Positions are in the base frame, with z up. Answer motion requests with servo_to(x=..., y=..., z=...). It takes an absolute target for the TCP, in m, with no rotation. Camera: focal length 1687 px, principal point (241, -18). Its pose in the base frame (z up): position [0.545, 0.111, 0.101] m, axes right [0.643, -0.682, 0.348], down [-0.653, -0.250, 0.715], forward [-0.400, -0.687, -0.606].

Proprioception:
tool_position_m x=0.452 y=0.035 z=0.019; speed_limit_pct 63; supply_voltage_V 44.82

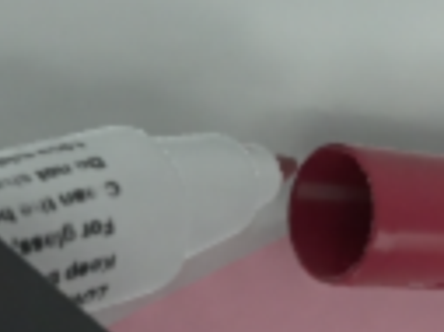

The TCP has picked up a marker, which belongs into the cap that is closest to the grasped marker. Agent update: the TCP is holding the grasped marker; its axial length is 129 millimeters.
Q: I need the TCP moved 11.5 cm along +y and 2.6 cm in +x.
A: servo_to(x=0.478, y=0.150, z=0.019)
